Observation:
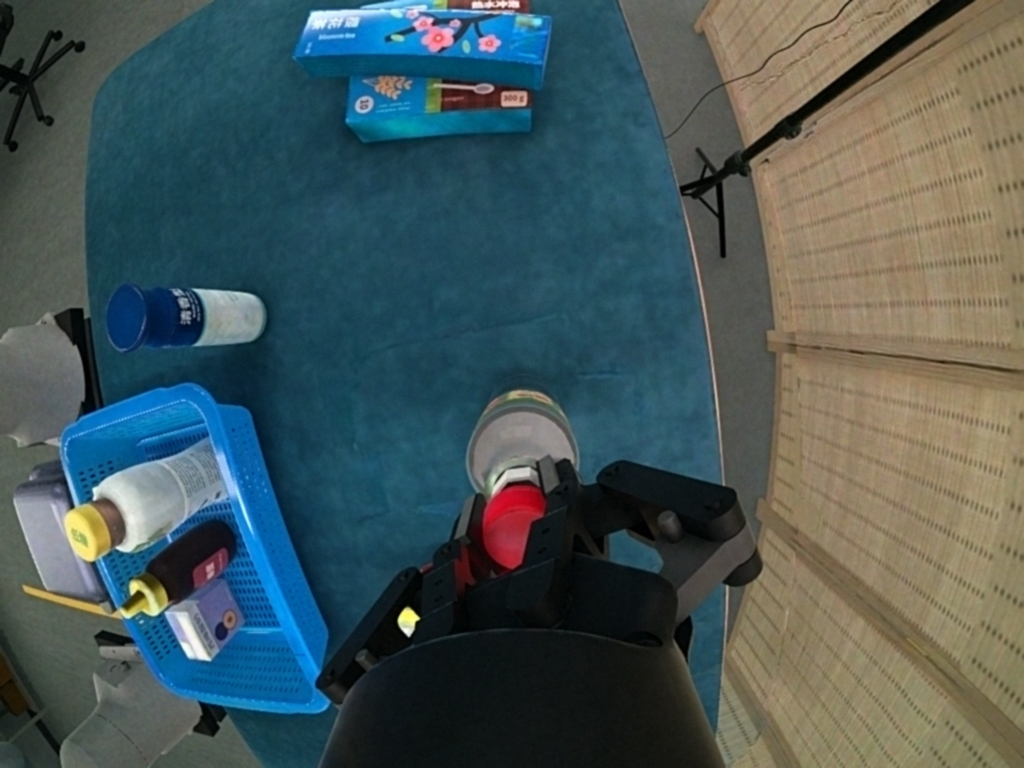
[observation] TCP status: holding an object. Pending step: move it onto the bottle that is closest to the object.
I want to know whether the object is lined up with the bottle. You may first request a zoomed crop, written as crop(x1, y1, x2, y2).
crop(450, 450, 580, 580)
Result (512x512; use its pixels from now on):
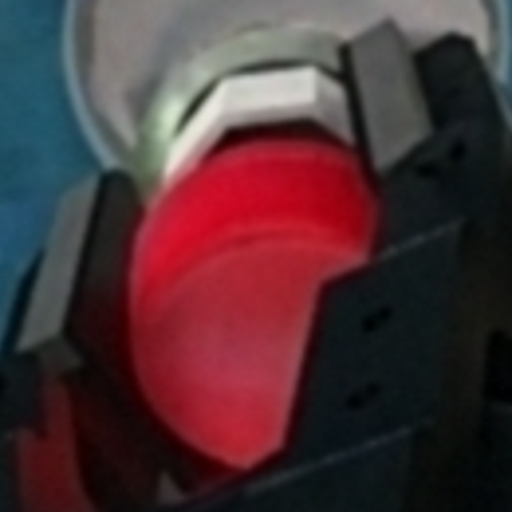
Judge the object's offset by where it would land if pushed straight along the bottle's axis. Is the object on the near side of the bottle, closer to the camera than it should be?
No
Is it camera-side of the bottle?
No.
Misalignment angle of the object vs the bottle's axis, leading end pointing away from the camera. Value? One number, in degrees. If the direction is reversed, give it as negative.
-6
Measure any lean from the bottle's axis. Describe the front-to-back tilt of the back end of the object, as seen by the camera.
Leaning away from the camera
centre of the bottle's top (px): (282, 214)
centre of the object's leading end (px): (284, 275)
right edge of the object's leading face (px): (434, 275)
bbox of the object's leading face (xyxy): [133, 139, 434, 399]
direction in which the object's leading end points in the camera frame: [0.01, -0.22, 0.98]
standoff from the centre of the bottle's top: 5.0 mm
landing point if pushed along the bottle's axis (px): (284, 256)
